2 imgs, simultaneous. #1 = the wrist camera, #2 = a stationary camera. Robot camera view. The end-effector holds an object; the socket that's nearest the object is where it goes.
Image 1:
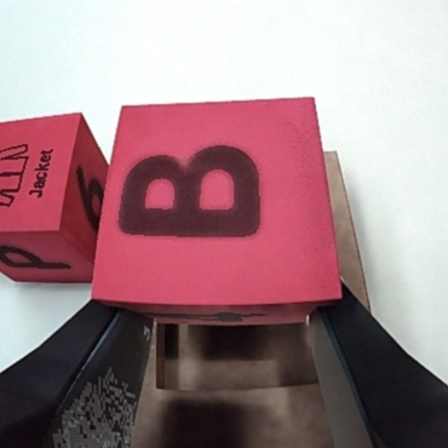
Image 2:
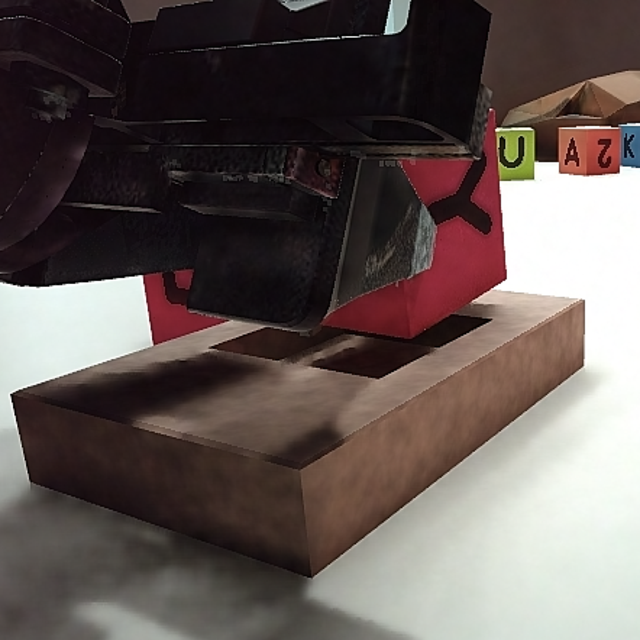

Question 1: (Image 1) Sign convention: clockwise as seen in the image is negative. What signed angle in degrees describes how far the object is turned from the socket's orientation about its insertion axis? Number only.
-2
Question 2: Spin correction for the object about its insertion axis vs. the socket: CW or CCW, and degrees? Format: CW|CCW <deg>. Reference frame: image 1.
CCW 2
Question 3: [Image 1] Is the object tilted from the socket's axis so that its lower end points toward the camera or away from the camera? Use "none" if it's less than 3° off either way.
Away
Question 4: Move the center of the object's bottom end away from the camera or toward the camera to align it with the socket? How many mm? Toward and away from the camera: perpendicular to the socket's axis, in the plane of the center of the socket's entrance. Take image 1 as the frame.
Toward, 18.4 mm
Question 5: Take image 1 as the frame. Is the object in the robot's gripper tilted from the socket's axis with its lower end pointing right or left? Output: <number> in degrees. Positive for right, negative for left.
+2
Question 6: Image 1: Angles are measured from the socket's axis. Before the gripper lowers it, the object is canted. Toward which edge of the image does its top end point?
Left
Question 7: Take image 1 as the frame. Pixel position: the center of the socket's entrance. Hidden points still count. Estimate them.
(240, 307)
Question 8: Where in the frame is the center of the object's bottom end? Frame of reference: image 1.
(232, 251)
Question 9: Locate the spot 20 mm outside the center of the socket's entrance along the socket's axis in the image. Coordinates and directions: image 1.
(235, 292)
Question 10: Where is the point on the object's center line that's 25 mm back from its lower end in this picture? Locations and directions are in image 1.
(224, 227)
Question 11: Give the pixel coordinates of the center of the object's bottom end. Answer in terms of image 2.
(391, 297)
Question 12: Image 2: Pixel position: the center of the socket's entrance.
(357, 333)
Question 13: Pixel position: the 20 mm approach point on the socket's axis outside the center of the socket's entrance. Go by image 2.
(351, 261)
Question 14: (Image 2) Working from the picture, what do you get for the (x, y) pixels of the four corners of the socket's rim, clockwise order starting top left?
(206, 347), (341, 300), (494, 319), (379, 379)
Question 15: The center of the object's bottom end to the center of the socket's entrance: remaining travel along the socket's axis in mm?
5.6 mm
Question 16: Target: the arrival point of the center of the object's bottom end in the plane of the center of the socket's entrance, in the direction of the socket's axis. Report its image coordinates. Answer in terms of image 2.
(392, 316)
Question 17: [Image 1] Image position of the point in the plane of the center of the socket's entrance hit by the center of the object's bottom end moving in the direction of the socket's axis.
(234, 257)
